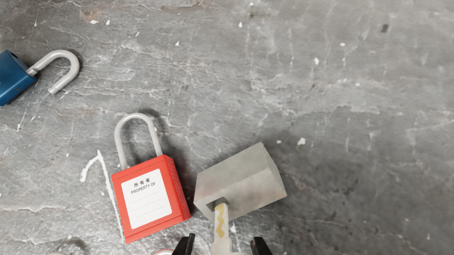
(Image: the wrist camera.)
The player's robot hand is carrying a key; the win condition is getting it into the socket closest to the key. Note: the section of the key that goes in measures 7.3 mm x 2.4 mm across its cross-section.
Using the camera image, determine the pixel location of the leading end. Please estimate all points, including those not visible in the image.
[221, 205]
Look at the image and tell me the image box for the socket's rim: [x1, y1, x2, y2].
[205, 196, 230, 212]
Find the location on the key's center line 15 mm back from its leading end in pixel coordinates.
[221, 227]
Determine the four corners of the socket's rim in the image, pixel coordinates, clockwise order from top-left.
[205, 204], [223, 196], [230, 204], [212, 212]
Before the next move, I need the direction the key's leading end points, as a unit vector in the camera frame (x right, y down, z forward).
[-0.02, -0.44, 0.90]
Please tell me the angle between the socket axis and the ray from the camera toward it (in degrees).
46.5
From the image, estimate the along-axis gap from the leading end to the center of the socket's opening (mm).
1.3
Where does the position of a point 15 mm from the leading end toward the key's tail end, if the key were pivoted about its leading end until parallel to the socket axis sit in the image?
[221, 228]
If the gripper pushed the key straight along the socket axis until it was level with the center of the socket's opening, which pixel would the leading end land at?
[221, 203]
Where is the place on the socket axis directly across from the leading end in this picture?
[217, 206]
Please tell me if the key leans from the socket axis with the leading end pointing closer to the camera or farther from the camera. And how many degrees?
1.7 degrees farther
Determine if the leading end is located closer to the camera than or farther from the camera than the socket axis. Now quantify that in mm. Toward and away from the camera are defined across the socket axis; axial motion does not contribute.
0.7 mm closer
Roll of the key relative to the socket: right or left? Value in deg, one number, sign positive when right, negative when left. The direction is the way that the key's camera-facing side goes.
1.0
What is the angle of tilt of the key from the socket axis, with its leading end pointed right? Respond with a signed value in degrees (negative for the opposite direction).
0.1
